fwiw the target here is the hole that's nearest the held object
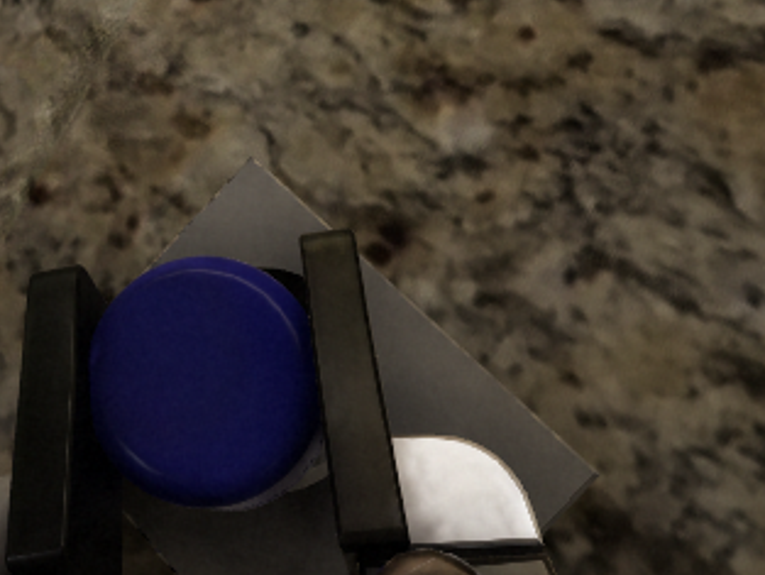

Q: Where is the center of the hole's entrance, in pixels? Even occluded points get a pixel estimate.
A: (260, 377)
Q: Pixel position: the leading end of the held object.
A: (224, 395)
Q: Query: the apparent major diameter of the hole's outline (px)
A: 230
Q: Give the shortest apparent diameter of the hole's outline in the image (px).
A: 214
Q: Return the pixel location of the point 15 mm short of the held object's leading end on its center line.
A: (206, 379)
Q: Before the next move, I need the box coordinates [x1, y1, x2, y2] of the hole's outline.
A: [154, 266, 372, 493]
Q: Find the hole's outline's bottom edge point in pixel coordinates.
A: (263, 493)
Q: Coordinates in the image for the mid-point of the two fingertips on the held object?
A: (200, 285)
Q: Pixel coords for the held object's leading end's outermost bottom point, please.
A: (222, 511)
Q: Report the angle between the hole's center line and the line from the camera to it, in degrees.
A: 9
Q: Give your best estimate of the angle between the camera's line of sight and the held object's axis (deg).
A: 12
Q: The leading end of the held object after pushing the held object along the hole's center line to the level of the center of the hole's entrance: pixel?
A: (231, 390)
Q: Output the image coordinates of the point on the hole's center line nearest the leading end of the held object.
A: (254, 381)
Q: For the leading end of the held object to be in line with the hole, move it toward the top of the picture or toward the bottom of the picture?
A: Up
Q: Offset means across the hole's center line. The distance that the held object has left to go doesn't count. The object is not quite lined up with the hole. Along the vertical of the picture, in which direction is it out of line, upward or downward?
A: Downward
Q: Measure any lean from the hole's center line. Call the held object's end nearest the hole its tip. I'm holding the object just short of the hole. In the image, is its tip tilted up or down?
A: Down
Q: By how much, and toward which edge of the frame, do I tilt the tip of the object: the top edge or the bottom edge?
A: 14° toward the top edge
